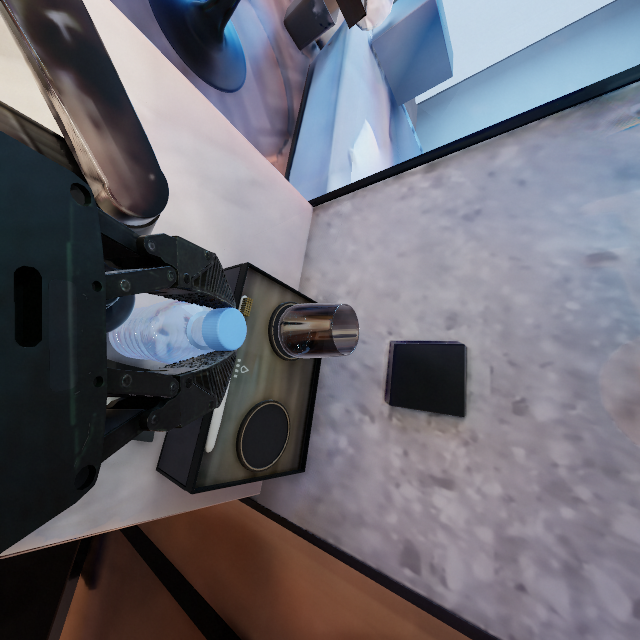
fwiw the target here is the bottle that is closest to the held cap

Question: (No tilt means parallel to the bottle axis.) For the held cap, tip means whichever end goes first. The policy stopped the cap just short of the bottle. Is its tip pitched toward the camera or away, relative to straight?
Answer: Its tip is pitched toward the camera.
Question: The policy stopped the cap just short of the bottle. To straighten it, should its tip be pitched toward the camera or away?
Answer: Its tip should be pitched away from the camera.
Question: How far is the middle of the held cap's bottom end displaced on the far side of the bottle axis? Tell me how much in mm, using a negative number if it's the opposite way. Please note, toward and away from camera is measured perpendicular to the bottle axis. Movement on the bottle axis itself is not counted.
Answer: -8.8
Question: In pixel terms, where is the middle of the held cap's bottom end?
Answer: [218, 329]
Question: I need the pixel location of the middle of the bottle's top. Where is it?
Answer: [213, 330]
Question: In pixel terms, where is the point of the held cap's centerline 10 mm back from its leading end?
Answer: [229, 329]
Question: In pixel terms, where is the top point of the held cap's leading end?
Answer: [217, 308]
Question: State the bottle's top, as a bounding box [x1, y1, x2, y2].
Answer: [197, 314, 227, 346]
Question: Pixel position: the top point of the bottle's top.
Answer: [212, 314]
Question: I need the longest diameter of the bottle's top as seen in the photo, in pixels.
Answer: 32
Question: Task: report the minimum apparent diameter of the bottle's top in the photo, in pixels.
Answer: 29
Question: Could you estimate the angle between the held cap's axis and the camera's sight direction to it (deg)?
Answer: 46
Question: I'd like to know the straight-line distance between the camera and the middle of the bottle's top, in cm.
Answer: 22.9 cm
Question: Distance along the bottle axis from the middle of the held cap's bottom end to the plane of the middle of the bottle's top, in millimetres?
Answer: 21.6 mm
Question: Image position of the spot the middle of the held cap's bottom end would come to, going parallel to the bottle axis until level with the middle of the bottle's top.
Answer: [202, 330]
